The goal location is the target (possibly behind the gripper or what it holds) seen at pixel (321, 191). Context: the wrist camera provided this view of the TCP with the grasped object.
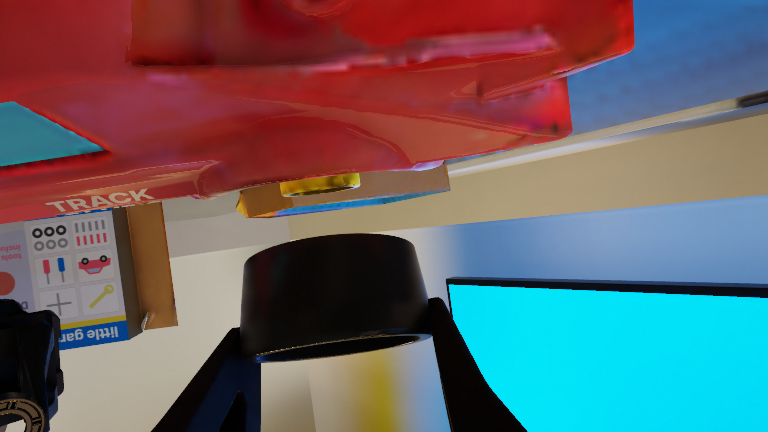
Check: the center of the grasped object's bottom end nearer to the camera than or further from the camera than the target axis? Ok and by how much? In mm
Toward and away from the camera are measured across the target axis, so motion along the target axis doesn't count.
Hard to tell from this view: somewhere between 9 mm nearer and 8 mm further. I'd look again from closer, or from another side.
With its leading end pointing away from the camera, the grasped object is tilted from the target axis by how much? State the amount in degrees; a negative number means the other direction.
18
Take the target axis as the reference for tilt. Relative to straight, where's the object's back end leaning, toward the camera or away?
It's leaning toward the camera.
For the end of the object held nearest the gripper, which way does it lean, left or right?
left
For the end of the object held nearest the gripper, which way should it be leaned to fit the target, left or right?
right
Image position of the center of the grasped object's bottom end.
(331, 259)
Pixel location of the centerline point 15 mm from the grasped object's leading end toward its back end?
(337, 317)
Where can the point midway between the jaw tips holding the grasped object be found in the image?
(340, 326)
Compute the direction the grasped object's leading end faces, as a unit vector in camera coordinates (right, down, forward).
[-0.13, -0.94, 0.32]
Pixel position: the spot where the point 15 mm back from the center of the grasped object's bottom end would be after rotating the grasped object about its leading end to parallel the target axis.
(338, 316)
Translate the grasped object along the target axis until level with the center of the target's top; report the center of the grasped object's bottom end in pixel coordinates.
(322, 192)
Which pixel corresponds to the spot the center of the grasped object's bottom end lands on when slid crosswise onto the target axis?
(330, 260)
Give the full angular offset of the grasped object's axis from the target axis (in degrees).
19
